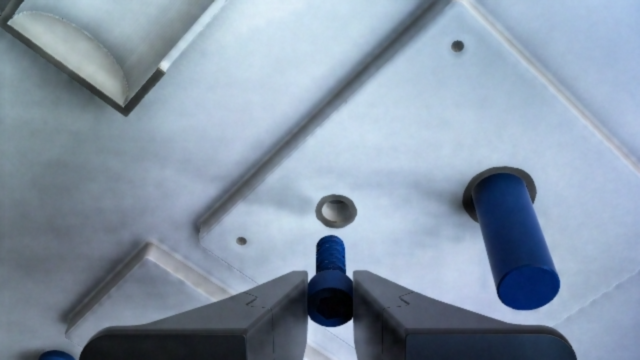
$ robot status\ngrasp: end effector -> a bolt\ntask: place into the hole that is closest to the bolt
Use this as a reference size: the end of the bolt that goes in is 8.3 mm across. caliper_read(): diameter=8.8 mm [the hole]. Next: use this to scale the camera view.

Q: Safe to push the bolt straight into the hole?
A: Not yet. Tilt the bolt's back end 7° away from the camera, pivoting on its leading end. Shift the bolt 1.6 mm right. Then push it straight in.
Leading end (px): (330, 247)
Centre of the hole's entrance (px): (336, 211)
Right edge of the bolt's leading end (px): (345, 247)
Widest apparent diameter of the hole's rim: 29 px
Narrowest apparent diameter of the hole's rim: 23 px
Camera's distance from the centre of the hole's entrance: 23.3 cm
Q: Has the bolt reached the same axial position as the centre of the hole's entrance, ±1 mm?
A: No
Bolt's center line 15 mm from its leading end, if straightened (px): (330, 282)
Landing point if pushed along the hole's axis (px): (330, 212)
